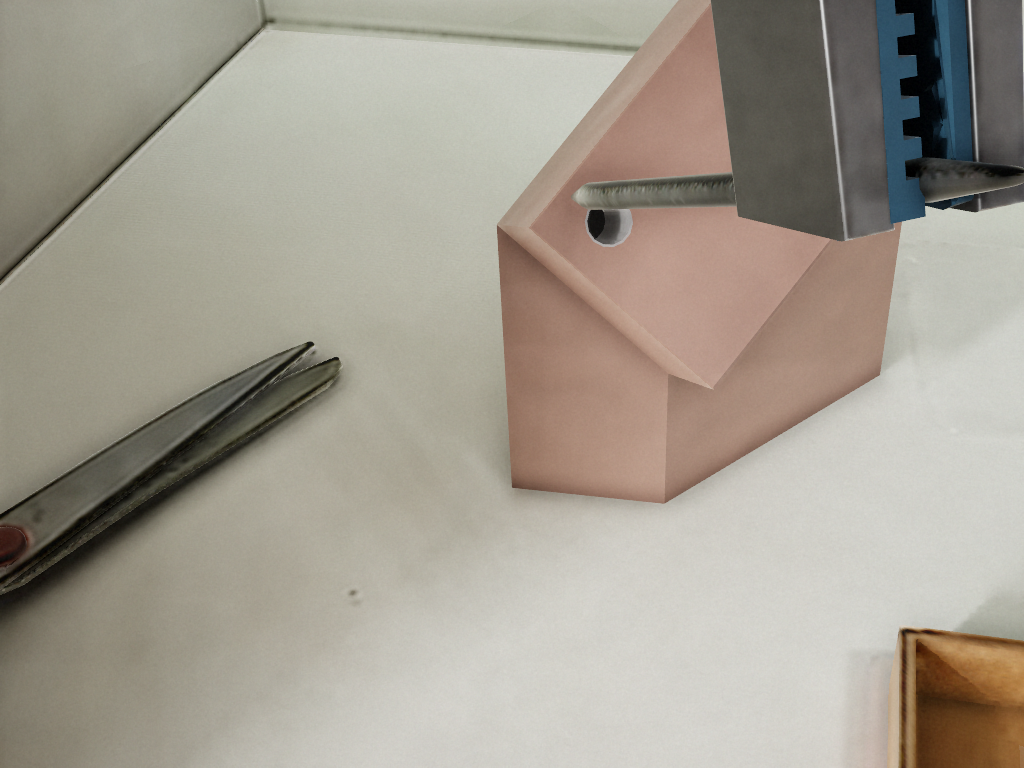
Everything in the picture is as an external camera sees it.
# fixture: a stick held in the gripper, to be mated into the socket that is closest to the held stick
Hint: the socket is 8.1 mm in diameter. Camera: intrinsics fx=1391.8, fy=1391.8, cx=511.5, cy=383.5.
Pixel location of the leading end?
x=573, y=197
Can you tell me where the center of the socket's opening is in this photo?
x=609, y=222
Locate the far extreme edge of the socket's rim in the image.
x=630, y=223
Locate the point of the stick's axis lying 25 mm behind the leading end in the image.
x=627, y=194
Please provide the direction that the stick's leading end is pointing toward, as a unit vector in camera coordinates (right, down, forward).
[-0.30, -0.11, 0.95]
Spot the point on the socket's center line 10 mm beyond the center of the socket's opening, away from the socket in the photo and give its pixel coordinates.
x=627, y=223
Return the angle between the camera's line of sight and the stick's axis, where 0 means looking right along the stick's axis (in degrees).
20
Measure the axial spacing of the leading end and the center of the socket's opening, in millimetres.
2
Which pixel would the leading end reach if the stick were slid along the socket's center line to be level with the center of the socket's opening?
x=569, y=196
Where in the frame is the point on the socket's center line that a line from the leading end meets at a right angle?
x=613, y=222
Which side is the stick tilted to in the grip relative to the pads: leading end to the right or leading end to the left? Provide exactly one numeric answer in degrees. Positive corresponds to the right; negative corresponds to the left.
0
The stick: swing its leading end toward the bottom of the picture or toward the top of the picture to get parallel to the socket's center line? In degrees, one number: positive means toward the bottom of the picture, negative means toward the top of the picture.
-1
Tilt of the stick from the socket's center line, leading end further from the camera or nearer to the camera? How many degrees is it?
3° nearer
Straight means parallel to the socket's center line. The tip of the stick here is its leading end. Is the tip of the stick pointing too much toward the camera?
Yes
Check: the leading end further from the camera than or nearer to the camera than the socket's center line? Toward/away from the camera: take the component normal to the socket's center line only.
nearer
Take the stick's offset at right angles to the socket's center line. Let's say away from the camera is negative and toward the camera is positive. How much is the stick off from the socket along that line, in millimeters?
+8 mm
